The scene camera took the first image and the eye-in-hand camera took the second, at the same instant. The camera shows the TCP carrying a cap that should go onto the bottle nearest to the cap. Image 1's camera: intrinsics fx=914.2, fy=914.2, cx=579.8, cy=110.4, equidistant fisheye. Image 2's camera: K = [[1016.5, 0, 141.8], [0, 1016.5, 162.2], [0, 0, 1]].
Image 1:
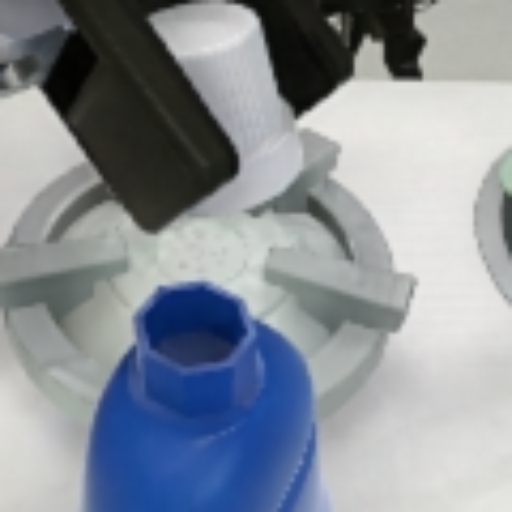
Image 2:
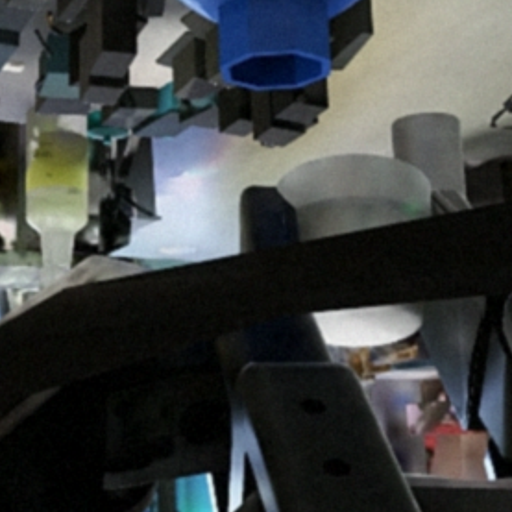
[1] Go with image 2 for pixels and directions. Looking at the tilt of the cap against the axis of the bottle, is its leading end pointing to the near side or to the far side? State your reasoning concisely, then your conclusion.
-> If it were straight, the cap would be seen about 77° from end-on
It's seen about 62° from end-on
Its rear end leans 77 - 62 = 15° to the near side, so its leading end points to the far side
=> Far side

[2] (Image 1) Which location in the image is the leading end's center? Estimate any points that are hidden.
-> (221, 170)

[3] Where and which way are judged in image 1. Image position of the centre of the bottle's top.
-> (194, 324)

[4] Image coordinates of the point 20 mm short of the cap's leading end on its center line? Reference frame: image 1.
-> (197, 49)

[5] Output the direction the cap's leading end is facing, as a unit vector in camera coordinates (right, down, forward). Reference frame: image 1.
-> [-0.01, 0.87, 0.49]

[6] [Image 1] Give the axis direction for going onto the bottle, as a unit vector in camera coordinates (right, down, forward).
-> [-0.27, 0.81, 0.52]

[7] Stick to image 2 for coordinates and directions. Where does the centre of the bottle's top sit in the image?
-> (275, 71)

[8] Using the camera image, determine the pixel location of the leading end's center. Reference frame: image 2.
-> (351, 190)

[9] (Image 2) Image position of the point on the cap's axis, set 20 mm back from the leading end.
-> (359, 305)

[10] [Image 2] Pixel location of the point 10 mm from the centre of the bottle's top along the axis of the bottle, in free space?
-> (277, 126)

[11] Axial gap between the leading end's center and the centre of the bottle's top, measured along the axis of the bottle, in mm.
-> 22.4 mm

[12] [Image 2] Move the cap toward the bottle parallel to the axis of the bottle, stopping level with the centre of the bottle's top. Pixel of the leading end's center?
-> (344, 61)

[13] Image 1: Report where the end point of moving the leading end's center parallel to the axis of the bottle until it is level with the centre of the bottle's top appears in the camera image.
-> (218, 274)

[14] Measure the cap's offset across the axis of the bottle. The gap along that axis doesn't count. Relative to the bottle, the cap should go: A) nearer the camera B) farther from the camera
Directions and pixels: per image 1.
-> A

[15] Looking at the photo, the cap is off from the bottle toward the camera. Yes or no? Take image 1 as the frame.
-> No
